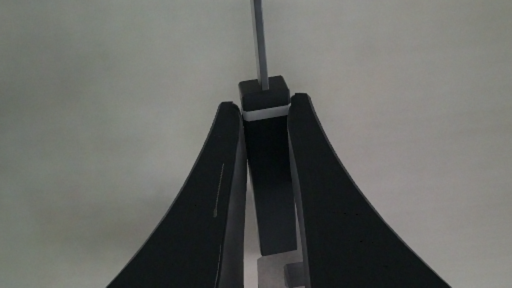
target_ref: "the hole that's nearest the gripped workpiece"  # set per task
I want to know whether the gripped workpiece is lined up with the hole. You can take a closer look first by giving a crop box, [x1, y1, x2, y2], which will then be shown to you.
[180, 128, 340, 288]
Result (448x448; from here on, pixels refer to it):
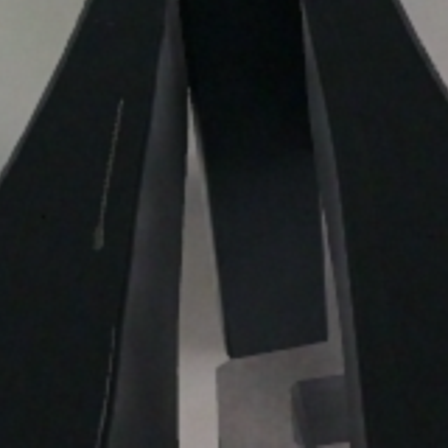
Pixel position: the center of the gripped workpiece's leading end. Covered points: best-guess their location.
(273, 328)
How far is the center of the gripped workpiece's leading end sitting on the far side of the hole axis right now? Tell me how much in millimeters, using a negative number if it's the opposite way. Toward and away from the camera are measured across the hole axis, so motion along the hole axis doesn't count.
4.6
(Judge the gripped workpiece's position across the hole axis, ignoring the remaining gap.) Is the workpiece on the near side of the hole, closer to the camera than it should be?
No
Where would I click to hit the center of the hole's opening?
(347, 406)
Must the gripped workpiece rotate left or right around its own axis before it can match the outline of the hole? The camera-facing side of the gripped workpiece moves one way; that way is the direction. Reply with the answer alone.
Left
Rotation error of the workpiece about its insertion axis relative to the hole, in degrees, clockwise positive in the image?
-8
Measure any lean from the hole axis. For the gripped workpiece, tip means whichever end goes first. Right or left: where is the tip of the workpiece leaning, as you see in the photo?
left
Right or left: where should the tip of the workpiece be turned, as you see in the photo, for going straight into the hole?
right
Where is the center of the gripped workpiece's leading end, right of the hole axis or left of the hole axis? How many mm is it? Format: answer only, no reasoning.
Left, 6.9 mm
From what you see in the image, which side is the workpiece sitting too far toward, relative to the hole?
The left
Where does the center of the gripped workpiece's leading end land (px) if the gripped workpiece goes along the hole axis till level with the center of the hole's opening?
(289, 391)
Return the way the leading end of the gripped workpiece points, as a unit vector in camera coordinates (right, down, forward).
[0.09, 0.81, 0.58]
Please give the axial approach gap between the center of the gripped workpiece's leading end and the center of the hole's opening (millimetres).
12.3 mm
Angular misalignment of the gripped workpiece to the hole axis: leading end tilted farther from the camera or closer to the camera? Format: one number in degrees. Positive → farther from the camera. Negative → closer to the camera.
1
